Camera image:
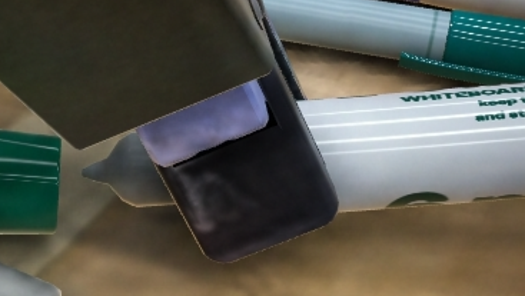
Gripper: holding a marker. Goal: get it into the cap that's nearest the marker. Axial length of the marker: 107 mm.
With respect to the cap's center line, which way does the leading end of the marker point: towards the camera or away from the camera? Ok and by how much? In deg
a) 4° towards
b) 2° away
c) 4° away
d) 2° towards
c
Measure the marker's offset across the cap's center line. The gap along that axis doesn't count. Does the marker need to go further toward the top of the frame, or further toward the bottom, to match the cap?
Further toward the bottom
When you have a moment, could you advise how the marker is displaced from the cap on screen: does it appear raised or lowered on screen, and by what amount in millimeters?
Raised, 2.1 mm
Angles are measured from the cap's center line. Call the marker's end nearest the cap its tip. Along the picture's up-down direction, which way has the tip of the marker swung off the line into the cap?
Downward
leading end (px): [82, 173]
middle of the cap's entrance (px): [58, 185]
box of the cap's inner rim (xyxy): [55, 141, 60, 229]
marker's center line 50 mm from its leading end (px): [403, 148]
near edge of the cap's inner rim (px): [58, 185]
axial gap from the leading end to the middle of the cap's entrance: 3.7 mm
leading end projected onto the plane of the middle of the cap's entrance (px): [58, 172]
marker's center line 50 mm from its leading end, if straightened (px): [398, 188]
